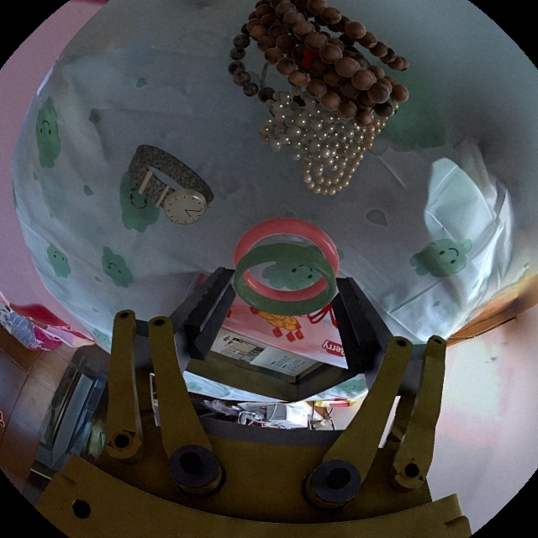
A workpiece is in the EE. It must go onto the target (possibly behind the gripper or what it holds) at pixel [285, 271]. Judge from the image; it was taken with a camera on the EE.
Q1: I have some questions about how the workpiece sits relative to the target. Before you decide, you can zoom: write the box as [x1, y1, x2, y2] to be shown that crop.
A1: [220, 150, 450, 380]
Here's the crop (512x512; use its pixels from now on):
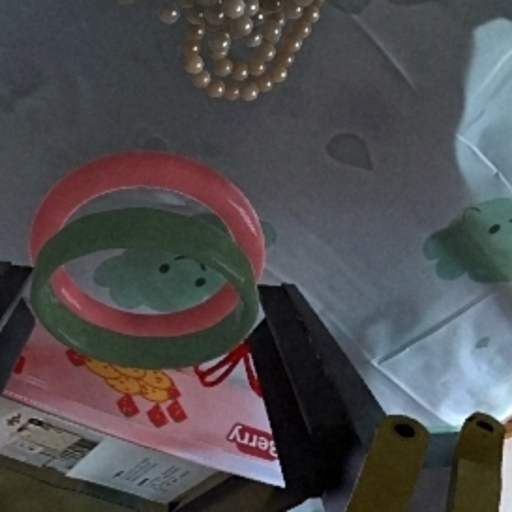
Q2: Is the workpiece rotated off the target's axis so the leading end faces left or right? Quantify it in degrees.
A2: 1 deg right
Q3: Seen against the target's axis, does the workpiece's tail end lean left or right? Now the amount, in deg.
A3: 1 deg left
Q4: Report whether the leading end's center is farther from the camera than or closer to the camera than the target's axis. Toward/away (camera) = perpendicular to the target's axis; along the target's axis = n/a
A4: Closer
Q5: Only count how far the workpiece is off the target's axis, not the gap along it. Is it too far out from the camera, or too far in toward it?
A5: Too far in toward the camera, 10.5 mm.
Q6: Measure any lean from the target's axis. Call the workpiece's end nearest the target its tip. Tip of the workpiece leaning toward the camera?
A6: Yes
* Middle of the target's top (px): [145, 270]
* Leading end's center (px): [145, 283]
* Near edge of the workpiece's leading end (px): [152, 205]
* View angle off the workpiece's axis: 53 deg
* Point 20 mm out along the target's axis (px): [141, 310]
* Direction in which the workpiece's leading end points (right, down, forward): [0.13, -0.77, 0.63]
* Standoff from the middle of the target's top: 18.4 mm
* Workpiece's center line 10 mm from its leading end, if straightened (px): [143, 306]
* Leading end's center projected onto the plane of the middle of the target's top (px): [148, 247]
